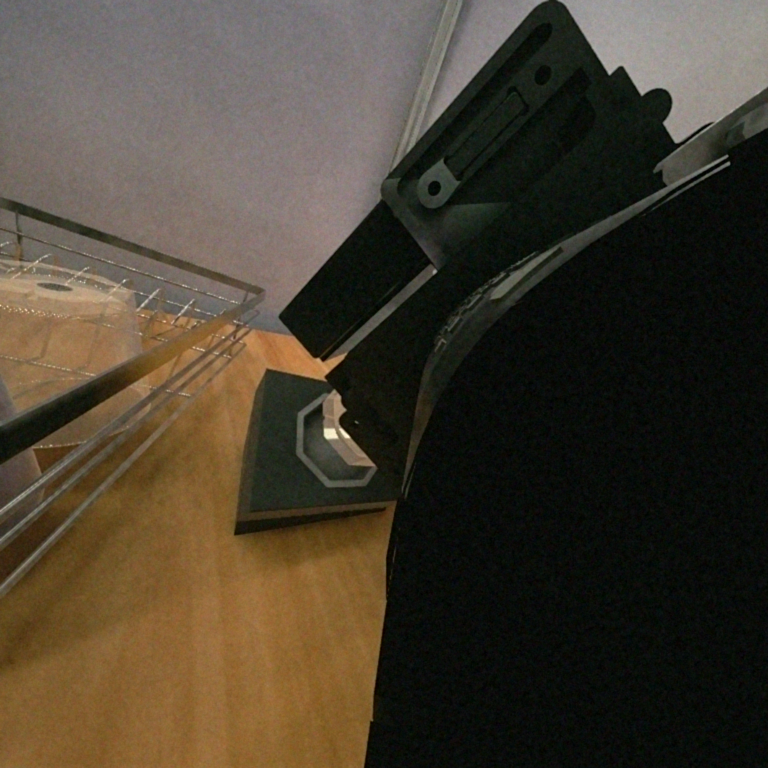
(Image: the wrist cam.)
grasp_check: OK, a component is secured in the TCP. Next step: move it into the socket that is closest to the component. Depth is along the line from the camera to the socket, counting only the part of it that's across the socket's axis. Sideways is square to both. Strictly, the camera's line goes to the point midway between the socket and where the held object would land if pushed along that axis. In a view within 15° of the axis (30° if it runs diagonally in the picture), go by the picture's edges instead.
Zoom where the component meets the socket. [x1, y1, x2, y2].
[270, 360, 440, 530]
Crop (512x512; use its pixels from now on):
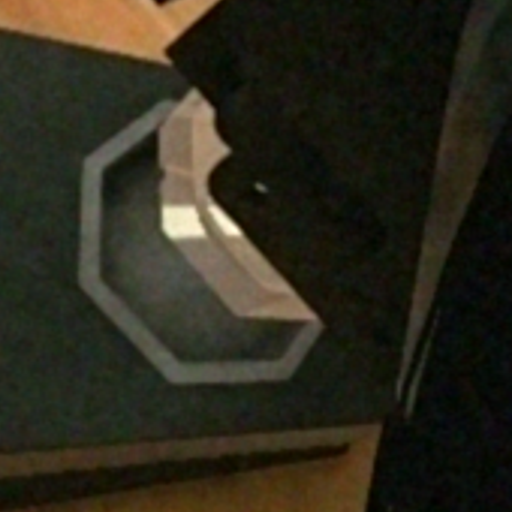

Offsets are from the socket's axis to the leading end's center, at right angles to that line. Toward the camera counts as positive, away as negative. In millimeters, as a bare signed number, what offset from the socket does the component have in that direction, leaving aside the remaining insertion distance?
-5.1

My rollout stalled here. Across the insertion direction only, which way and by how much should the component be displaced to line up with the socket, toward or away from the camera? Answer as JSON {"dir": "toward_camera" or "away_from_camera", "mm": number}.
{"dir": "toward_camera", "mm": 5.1}

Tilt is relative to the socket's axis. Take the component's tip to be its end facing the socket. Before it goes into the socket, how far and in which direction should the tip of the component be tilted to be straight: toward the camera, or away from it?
5° away from the camera

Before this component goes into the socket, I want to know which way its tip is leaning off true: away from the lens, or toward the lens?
Toward the lens

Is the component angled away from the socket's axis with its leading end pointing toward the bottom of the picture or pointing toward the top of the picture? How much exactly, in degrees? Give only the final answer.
3° up

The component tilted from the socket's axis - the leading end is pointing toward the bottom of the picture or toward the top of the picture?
up

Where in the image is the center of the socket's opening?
(223, 232)

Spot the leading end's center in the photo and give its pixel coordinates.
(267, 197)

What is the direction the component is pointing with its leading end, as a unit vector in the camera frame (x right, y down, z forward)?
[-0.65, 0.48, 0.59]

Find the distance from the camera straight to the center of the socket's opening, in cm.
20.8 cm

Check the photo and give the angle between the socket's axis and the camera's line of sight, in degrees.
34

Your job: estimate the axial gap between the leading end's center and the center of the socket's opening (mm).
17.6

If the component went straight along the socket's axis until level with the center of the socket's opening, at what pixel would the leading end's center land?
(235, 221)
